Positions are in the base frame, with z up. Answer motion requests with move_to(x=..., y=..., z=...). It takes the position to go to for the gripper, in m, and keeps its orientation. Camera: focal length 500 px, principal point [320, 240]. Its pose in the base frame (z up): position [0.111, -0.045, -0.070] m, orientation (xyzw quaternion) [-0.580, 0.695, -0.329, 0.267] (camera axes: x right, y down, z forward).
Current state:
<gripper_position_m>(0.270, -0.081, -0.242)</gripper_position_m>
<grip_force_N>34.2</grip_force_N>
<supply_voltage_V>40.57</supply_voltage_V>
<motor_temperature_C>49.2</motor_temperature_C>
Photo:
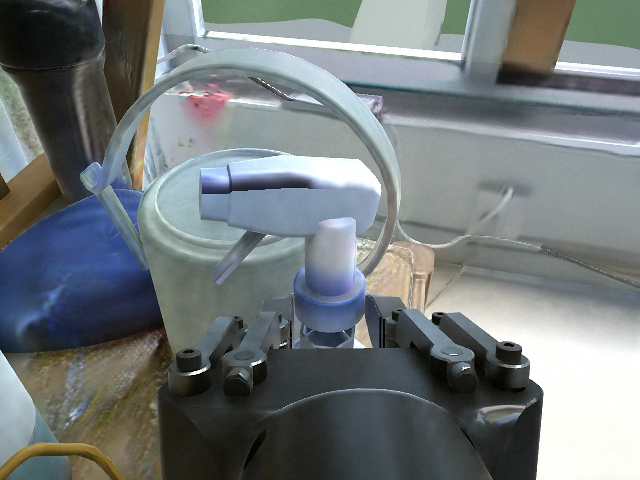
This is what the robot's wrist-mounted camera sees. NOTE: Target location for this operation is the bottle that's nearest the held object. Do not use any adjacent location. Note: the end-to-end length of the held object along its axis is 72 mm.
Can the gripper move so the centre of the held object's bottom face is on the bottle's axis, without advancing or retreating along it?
move_to(x=0.267, y=-0.080, z=-0.242)
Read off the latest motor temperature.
49.2 C
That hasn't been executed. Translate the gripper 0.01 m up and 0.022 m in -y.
move_to(x=0.270, y=-0.103, z=-0.232)
